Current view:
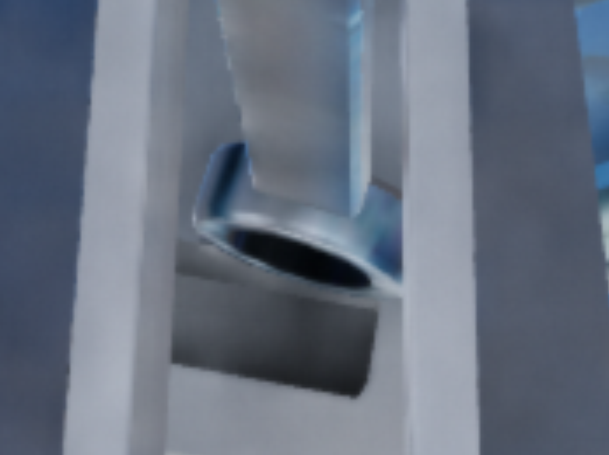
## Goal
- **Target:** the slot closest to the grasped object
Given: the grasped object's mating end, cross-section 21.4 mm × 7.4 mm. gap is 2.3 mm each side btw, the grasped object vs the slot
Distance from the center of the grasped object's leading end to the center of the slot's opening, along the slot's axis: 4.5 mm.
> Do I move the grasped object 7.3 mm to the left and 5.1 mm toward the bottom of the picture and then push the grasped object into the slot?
Not yet. Turn the grasped object 6 degrees anticlockwise, as seen from its tail end. Then make that move, and push it straight in.
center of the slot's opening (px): (244, 313)
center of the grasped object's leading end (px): (315, 249)
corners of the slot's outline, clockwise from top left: (129, 230), (385, 276), (364, 399), (103, 351)
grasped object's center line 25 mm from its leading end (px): (306, 182)
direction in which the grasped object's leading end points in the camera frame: [0.06, 0.46, 0.89]
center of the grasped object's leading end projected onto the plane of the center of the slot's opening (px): (317, 259)
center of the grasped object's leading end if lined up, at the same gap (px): (241, 303)
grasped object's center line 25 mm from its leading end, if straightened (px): (302, 183)
